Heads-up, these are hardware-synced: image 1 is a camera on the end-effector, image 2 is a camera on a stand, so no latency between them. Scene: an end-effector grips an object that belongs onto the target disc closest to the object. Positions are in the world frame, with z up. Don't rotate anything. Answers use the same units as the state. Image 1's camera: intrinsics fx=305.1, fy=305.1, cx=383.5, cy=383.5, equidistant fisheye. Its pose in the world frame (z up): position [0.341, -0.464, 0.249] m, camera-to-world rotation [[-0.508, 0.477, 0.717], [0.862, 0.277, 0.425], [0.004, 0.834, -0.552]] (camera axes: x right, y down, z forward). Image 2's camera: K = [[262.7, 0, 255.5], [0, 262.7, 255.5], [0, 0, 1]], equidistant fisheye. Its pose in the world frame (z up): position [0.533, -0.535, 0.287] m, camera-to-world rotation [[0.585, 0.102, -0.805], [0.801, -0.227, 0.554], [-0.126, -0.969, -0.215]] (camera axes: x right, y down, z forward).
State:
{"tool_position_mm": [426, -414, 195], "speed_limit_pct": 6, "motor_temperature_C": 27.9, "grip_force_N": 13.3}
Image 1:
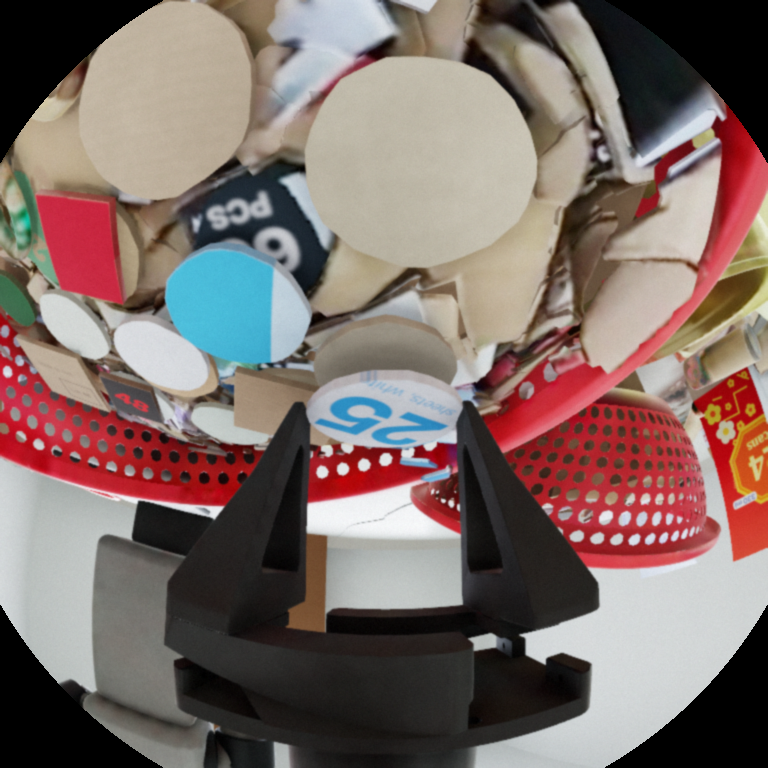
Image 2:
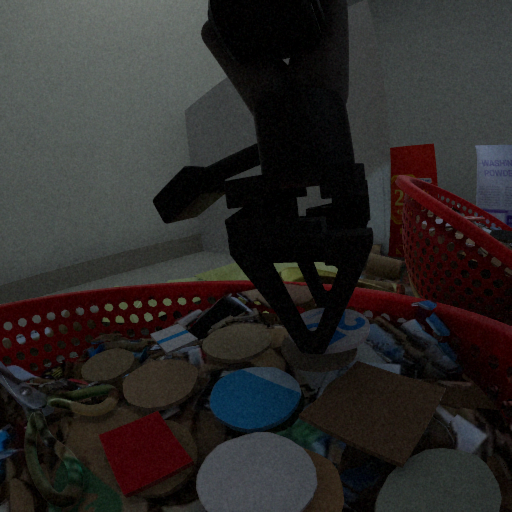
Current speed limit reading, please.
6%
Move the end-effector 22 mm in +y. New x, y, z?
[426, -392, 195]
